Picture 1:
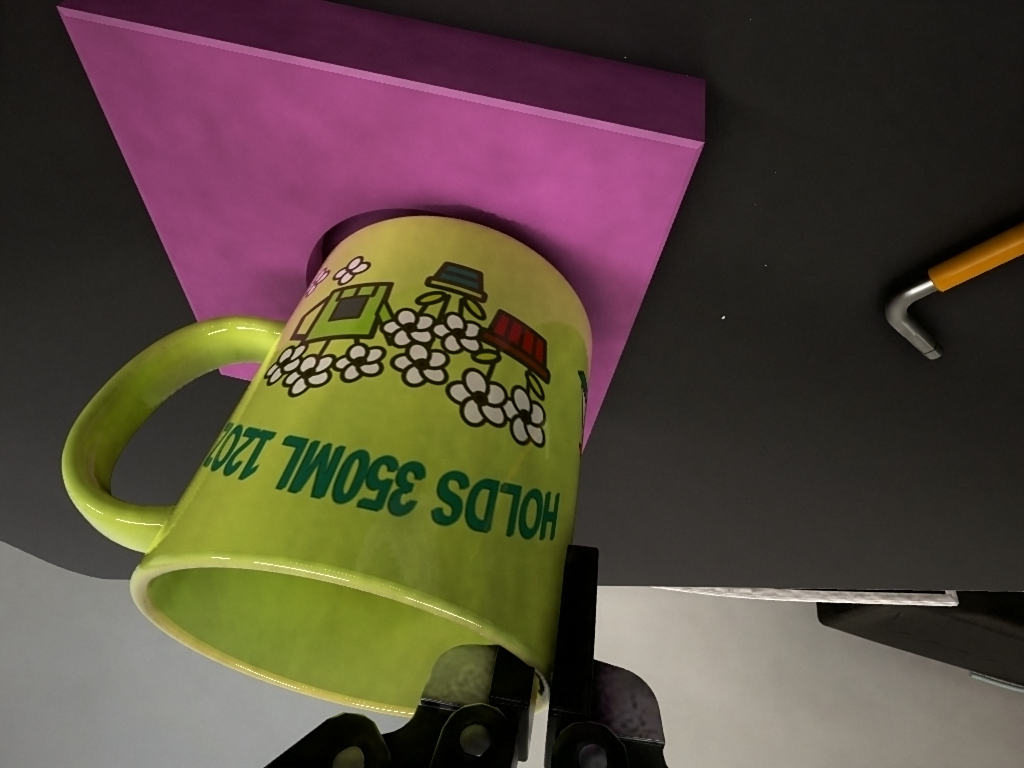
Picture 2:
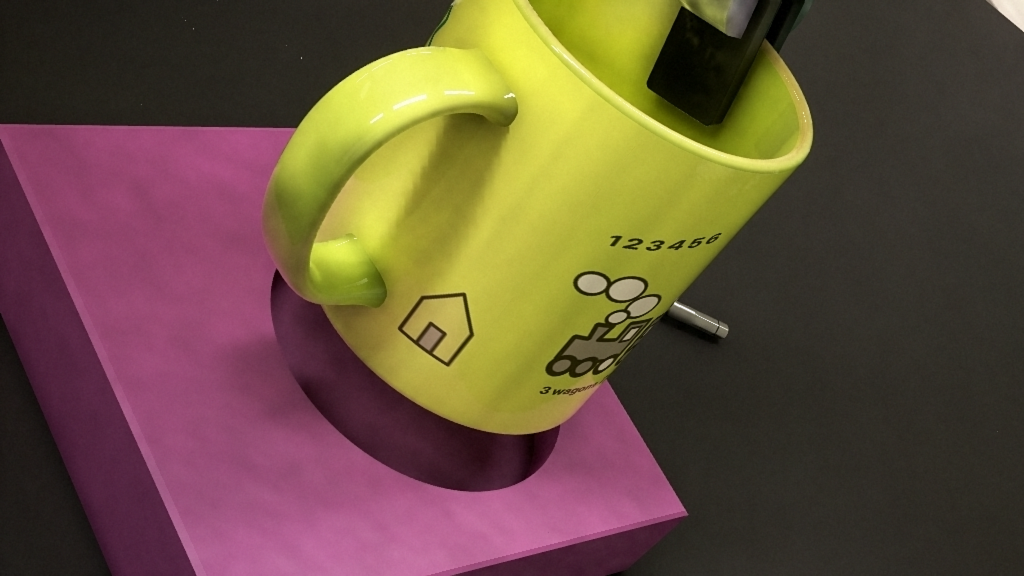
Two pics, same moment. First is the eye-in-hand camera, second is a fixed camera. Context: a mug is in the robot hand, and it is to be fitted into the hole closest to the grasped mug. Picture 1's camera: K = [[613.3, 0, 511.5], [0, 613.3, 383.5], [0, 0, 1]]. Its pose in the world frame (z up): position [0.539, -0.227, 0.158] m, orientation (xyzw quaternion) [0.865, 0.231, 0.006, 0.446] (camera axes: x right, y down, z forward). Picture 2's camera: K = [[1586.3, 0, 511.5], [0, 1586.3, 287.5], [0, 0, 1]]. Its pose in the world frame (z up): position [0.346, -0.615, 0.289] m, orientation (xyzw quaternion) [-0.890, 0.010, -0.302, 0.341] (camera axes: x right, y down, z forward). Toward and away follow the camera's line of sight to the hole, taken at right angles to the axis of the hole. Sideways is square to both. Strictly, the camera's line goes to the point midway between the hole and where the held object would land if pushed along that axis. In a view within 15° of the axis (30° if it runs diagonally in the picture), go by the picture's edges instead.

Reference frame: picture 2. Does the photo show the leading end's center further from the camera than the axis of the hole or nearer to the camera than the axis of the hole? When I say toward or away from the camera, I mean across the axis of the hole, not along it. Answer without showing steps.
Further
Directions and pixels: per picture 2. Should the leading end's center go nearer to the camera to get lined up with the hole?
Yes
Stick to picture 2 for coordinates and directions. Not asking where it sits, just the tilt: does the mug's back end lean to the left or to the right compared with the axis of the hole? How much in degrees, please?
2° left
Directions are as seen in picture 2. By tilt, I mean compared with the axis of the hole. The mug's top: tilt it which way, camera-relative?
Toward the camera.
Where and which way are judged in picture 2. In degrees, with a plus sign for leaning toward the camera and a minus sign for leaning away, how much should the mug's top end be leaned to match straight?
+3°
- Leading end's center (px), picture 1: x=453, y=332
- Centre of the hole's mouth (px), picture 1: x=435, y=321
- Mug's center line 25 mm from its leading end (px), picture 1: x=433, y=394
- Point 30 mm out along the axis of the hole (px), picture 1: x=407, y=395
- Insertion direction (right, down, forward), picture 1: [0.20, -0.77, 0.60]
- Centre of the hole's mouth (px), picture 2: x=421, y=349
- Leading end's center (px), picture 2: x=449, y=308
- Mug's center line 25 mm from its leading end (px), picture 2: x=499, y=243
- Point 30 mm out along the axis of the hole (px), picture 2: x=482, y=277
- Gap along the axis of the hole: 8.3 mm
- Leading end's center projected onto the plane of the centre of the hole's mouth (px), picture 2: x=433, y=327
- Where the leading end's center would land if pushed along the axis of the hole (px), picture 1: x=460, y=313
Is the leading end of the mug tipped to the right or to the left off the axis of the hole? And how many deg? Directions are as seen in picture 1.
1° left
